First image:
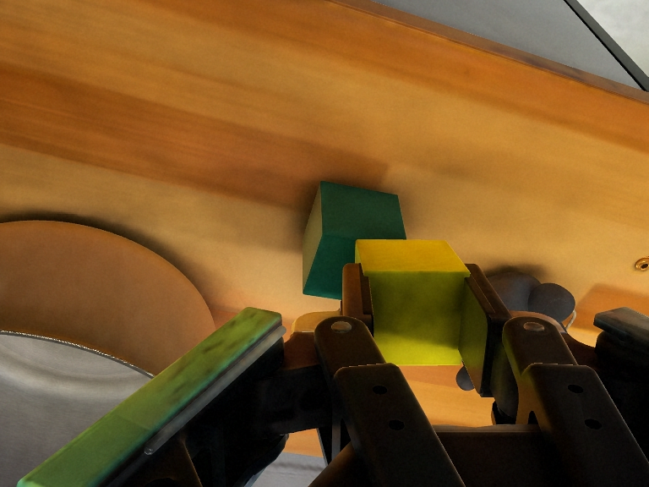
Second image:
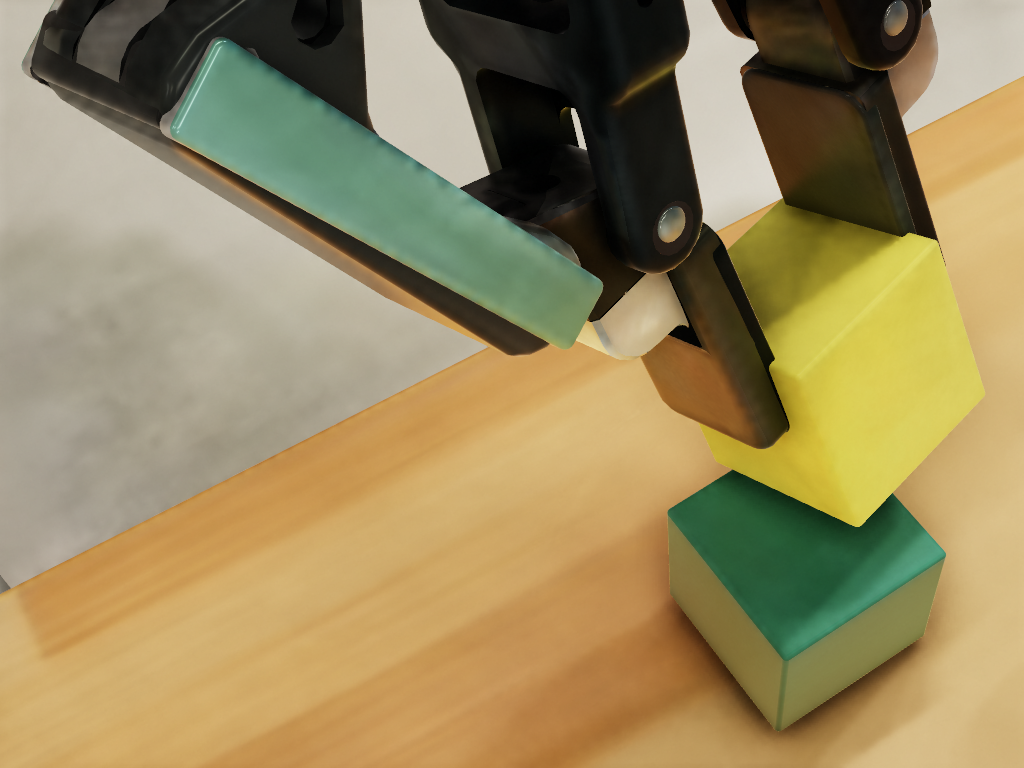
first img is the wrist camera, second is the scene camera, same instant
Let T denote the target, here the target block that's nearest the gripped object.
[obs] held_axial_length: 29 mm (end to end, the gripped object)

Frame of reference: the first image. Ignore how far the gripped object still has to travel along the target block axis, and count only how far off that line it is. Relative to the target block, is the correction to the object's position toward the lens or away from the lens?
Away from the lens

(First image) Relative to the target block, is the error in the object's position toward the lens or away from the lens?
Toward the lens

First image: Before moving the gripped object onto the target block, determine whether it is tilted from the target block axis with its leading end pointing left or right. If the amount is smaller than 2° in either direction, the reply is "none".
left

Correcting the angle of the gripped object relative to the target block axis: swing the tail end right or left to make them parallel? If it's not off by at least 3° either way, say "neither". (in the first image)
left

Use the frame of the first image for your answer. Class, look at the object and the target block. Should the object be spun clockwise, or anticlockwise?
clockwise

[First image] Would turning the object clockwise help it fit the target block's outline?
Yes.

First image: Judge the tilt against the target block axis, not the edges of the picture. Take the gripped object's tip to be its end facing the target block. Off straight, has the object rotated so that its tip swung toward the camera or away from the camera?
Away from the camera

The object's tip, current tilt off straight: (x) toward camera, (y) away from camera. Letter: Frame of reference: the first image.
y

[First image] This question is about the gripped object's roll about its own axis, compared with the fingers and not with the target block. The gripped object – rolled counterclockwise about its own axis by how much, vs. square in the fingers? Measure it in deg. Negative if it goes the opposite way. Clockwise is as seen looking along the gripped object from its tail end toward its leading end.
-1
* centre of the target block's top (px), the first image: (354, 272)
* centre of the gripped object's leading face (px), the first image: (398, 281)
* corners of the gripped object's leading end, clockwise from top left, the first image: (355, 238), (446, 239), (439, 321), (352, 321)
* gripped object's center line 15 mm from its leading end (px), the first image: (406, 299)
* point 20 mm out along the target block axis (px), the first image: (358, 318)
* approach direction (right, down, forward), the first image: [-0.03, -0.68, 0.74]
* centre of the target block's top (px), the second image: (804, 531)
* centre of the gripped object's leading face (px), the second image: (848, 430)
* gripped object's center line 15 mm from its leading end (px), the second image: (819, 355)
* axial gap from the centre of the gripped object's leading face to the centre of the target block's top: 7.5 mm
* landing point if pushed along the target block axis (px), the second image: (844, 455)
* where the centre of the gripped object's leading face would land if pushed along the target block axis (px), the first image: (395, 265)

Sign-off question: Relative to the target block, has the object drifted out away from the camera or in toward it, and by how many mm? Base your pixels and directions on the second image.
Out away from the camera, 13.6 mm

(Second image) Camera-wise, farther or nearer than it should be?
Farther

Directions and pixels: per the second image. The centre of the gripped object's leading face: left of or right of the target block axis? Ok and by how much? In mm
4.3 mm right

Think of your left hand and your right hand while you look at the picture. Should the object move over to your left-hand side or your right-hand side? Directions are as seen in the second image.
It should move over to the left-hand side.
